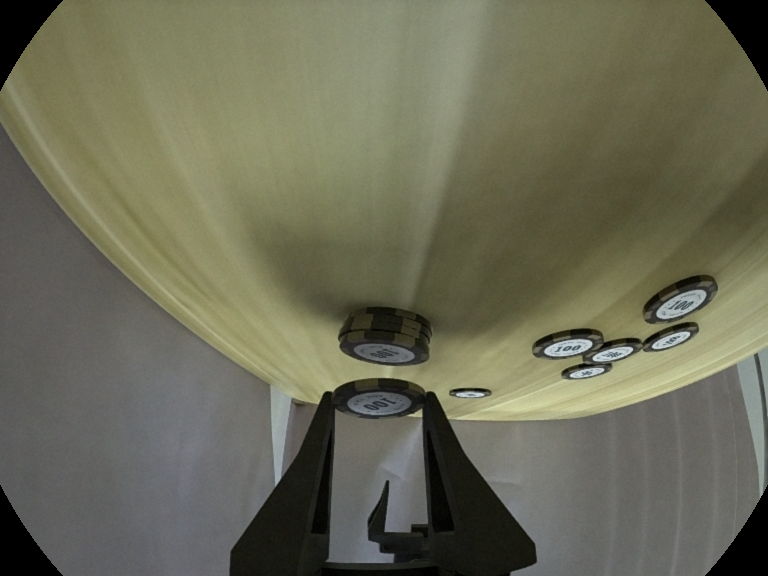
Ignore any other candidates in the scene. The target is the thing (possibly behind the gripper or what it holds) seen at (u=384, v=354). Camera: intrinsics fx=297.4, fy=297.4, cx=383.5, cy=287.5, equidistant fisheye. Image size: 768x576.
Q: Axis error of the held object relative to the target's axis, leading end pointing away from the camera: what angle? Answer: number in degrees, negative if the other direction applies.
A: 15

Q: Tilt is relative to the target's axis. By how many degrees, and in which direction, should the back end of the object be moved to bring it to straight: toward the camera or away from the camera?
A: 15°, away from the camera

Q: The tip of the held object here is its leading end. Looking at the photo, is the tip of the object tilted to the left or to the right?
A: To the left.

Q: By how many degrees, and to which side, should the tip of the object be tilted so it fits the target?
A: 7° to the right

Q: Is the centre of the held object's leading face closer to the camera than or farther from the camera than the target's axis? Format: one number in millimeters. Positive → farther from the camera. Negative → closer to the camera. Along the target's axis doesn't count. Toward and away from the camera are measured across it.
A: 1.7
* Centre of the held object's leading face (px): (379, 397)
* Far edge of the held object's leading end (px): (378, 413)
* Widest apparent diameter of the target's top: 91 px
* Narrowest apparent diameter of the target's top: 26 px
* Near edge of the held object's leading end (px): (379, 377)
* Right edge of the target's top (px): (429, 359)
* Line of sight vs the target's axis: 73°
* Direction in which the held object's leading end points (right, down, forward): [-0.02, -0.72, 0.69]
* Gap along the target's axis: 19.4 mm
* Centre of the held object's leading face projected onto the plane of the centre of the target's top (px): (384, 355)
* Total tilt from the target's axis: 16°
